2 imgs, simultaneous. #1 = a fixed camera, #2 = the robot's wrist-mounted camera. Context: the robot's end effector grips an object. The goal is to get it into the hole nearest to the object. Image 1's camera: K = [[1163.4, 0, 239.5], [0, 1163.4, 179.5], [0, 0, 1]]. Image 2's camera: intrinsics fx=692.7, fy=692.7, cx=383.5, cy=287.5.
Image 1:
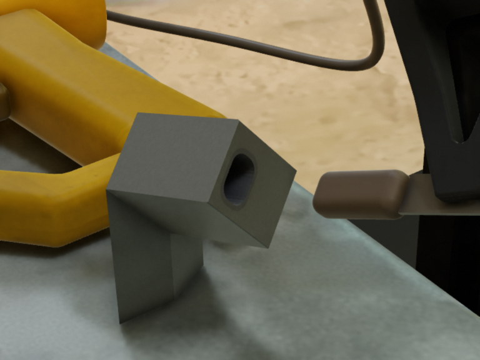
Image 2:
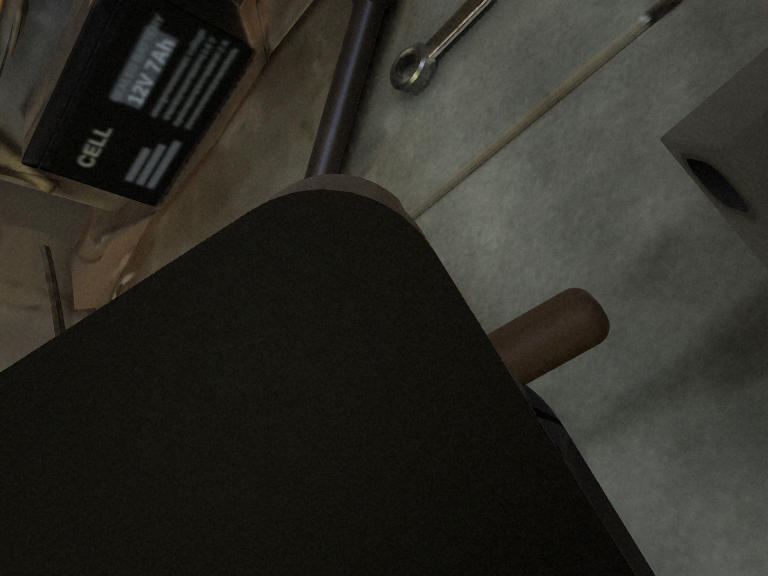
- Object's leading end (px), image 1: (321, 194)
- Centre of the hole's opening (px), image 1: (239, 179)
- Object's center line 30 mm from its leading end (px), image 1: (397, 194)
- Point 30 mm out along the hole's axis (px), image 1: (316, 188)
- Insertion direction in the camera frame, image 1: [-0.77, -0.09, 0.63]
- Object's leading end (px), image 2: (599, 306)
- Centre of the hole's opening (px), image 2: (716, 184)
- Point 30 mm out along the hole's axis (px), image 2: (583, 292)
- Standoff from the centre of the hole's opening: 0.0294 m
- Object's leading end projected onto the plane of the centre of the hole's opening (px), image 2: (729, 201)
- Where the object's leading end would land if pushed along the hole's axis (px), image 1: (246, 186)
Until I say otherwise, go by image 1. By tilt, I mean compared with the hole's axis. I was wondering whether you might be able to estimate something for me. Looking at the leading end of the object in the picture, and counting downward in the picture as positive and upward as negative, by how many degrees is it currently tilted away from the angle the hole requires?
+4.9°
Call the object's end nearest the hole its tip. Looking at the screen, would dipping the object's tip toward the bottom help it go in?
No
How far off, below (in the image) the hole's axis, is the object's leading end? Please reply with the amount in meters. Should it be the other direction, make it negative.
0.0019
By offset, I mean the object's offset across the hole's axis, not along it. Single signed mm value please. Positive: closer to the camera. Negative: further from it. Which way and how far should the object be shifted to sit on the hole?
3.8
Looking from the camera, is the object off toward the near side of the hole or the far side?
Far side
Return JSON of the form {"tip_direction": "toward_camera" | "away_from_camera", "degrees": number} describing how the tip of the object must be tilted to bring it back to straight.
{"tip_direction": "toward_camera", "degrees": 9.5}
